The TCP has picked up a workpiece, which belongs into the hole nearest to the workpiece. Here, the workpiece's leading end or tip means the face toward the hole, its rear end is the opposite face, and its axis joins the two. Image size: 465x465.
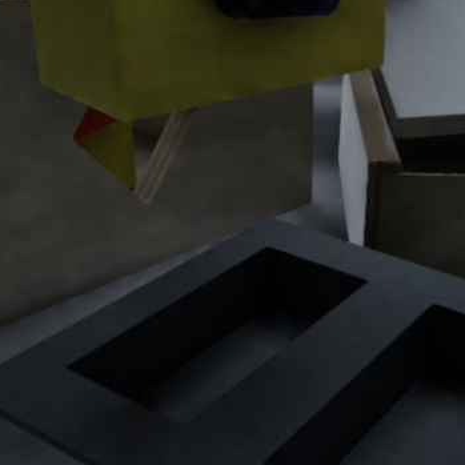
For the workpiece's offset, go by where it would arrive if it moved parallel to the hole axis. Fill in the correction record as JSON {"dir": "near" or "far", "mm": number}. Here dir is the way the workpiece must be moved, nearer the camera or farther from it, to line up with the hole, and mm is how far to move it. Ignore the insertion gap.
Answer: {"dir": "near", "mm": 6}
